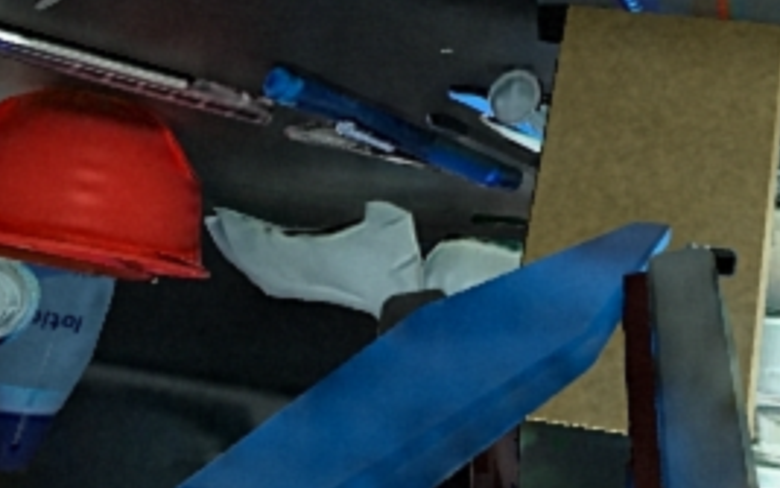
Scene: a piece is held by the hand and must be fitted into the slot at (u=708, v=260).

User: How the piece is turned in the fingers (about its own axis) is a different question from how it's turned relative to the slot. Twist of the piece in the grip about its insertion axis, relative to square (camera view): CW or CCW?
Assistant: CW
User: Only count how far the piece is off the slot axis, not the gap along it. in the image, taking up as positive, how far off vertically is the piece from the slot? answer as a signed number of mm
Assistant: +2.9 mm
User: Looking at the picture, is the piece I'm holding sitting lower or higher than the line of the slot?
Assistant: higher
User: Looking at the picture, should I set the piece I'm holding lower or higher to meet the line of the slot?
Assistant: lower
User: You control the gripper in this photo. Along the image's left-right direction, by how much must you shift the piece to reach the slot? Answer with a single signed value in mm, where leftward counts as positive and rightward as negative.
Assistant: -7.8 mm
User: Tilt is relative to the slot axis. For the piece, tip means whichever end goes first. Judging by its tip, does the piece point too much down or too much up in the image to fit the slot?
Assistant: up
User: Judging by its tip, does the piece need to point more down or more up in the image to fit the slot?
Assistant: down
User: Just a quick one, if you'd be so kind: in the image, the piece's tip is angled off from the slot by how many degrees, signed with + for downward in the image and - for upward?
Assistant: -12°
